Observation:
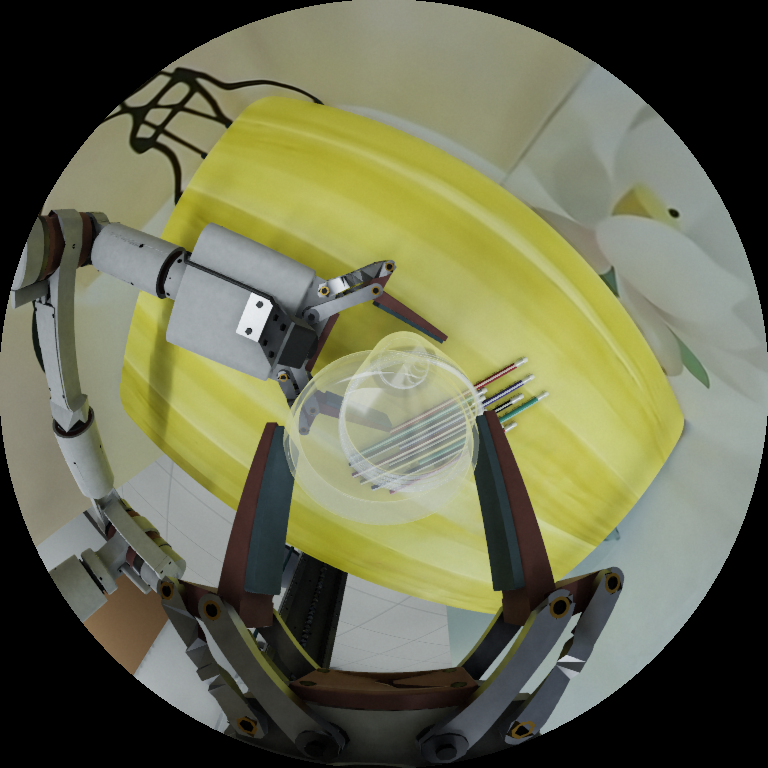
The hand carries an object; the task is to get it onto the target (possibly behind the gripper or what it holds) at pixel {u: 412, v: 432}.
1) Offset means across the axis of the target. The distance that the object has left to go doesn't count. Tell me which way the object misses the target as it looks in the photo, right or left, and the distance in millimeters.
Left, 13 millimeters
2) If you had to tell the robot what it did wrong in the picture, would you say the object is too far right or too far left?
I'd say it's too far left.
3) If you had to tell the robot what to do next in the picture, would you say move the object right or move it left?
I'd say move it right.
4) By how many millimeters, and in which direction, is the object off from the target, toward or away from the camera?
2 mm toward the camera
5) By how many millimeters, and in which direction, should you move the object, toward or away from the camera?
2 mm away from the camera
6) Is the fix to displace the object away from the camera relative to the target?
Yes
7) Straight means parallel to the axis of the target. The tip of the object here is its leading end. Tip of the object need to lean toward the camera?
No
